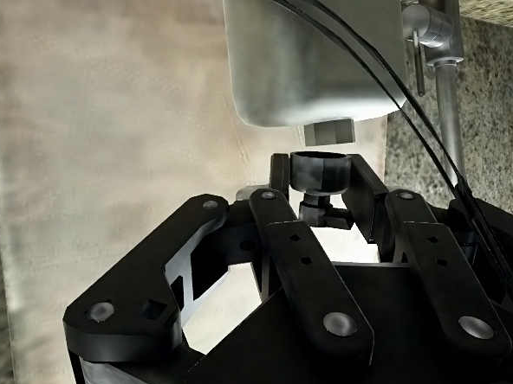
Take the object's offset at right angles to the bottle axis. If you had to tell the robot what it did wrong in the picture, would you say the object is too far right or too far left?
I'd say it's too far left.
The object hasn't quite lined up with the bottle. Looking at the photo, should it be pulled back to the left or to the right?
It should be pulled back to the right.
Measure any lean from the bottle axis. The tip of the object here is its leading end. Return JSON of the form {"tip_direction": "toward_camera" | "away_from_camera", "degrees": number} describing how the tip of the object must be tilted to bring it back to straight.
{"tip_direction": "away_from_camera", "degrees": 6}
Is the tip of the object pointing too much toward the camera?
Yes
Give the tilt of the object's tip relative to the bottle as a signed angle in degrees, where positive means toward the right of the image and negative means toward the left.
+10°
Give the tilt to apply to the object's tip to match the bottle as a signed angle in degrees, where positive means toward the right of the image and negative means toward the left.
-10°
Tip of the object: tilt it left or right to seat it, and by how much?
Left by 10°
